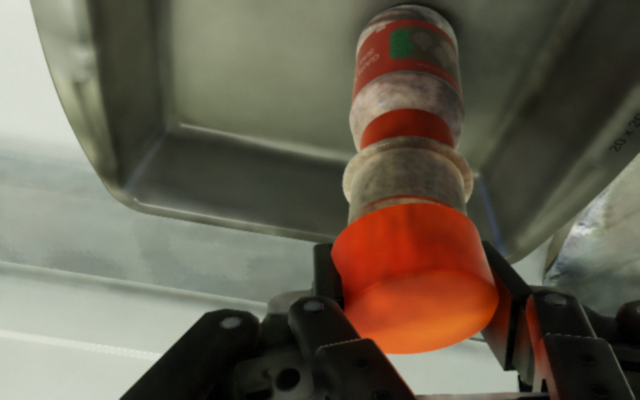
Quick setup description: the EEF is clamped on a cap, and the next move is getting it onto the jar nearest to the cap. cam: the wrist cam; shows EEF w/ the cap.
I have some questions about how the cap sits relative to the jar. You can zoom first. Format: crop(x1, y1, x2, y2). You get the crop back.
crop(290, 90, 570, 370)
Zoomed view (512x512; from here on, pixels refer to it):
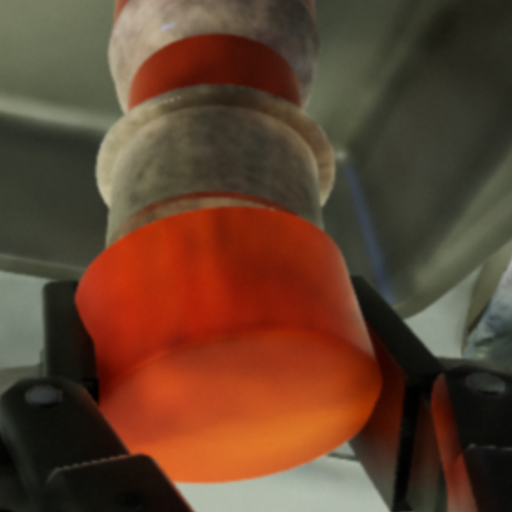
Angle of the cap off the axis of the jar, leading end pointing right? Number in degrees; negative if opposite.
-9
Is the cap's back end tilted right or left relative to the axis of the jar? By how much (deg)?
right, 9°
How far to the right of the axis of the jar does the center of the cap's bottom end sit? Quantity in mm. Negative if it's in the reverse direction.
-1.0
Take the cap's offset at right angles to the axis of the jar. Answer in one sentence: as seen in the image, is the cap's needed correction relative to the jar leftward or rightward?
Its needed correction is rightward.
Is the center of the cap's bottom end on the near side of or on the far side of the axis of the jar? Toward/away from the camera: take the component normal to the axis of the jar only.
near side
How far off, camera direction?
8.9 mm too close to the camera.
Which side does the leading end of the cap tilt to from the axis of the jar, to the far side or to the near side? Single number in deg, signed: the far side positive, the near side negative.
-2
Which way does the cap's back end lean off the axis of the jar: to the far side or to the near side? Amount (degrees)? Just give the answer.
far side, 2°
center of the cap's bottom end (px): (208, 294)
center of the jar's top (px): (214, 266)
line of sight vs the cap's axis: 55°
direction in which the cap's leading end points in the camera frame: [-0.06, -0.74, 0.67]
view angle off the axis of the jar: 51°
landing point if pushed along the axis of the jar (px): (207, 233)
